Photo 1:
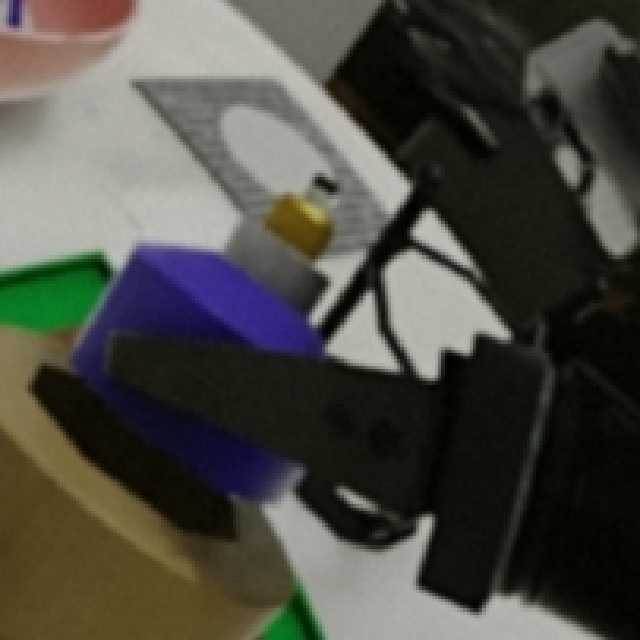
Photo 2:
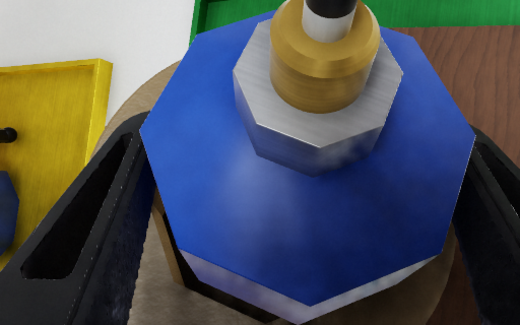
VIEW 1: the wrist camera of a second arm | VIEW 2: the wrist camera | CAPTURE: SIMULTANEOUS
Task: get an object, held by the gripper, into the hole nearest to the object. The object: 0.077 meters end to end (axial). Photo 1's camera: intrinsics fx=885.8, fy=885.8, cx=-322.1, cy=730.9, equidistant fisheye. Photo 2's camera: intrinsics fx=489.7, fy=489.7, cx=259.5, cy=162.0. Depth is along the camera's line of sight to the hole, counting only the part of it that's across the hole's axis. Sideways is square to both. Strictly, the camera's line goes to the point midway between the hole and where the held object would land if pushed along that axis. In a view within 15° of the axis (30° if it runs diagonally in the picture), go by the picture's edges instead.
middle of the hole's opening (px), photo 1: (139, 447)
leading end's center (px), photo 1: (175, 419)
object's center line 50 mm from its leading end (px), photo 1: (276, 265)
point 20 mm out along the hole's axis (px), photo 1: (181, 388)
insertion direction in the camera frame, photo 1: [-0.30, 0.58, 0.75]
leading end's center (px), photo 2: (296, 190)
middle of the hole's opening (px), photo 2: (267, 195)
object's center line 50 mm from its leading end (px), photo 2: (314, 90)
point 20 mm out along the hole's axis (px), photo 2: (268, 171)
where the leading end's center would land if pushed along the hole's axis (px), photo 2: (294, 201)
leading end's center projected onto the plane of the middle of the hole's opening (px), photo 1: (153, 449)
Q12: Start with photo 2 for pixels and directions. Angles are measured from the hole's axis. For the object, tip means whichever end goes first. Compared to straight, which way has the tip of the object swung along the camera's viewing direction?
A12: Toward the camera
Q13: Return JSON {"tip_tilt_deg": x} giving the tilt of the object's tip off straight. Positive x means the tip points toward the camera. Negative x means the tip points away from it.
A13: {"tip_tilt_deg": 2}
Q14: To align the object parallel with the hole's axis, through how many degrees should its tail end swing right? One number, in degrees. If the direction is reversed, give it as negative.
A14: 0
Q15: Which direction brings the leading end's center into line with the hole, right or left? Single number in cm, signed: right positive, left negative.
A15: -0.79
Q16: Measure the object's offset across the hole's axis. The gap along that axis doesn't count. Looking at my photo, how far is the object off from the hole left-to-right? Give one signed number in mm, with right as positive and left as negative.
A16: +7.9 mm
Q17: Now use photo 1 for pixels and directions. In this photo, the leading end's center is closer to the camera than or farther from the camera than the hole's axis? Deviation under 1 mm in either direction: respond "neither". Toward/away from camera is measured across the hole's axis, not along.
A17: farther
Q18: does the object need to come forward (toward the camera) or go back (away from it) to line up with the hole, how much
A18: forward, 7.2 mm
